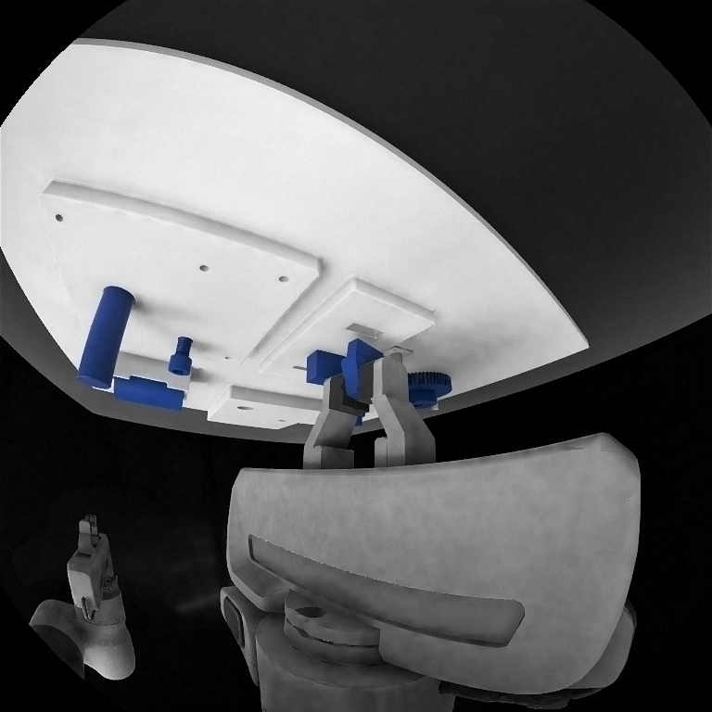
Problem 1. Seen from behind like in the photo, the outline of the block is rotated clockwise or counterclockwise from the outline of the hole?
clockwise
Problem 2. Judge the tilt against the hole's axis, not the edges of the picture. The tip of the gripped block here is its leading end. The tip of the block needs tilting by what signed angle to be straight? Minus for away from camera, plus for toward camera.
+8°
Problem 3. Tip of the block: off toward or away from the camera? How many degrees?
Away, 8°
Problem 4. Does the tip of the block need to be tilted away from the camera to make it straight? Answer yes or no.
no
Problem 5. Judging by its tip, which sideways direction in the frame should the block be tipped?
Left
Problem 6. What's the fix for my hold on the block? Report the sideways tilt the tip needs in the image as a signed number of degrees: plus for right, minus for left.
-7°
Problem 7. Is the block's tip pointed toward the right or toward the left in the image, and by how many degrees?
Toward the right, 7°
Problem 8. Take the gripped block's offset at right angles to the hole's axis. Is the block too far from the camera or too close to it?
Too far from the camera, by 4 mm.
